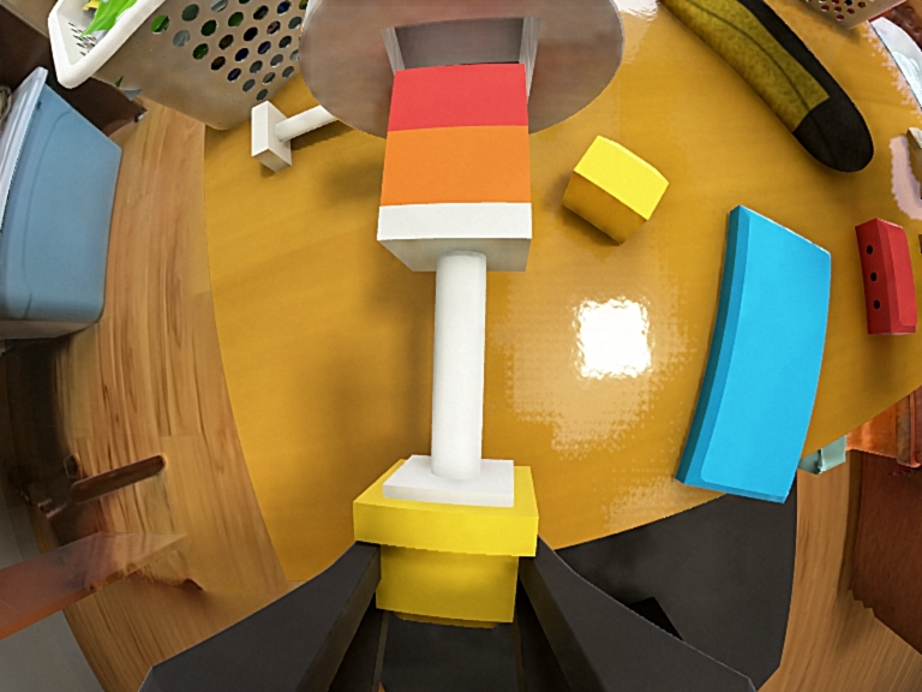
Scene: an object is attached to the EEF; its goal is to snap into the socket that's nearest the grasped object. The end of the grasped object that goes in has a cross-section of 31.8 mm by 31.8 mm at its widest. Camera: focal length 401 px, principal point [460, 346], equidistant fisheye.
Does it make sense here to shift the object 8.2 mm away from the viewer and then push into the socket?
No. That move goes the wrong way. Swing the object's rear end 6° to the right, pivoting on its leading end. Turn it 4° clockwise, as seen from its rear end. Shift the object 8.2 mm toward the viewer. Then guide it straight in.

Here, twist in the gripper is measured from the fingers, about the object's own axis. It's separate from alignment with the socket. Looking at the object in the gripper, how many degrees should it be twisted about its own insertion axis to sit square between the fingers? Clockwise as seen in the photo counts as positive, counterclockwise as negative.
8°

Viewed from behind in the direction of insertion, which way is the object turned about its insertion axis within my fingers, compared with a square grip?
Anticlockwise
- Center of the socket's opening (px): [464, 68]
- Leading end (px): [466, 101]
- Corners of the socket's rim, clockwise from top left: [380, 29], [541, 17], [527, 104], [405, 113]
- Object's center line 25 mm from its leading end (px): [463, 178]
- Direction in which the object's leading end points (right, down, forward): [0.03, -1.00, 0.03]
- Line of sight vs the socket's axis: 48°
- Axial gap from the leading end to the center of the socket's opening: 5.3 mm
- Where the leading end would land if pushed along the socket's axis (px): [464, 87]
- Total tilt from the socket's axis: 6°
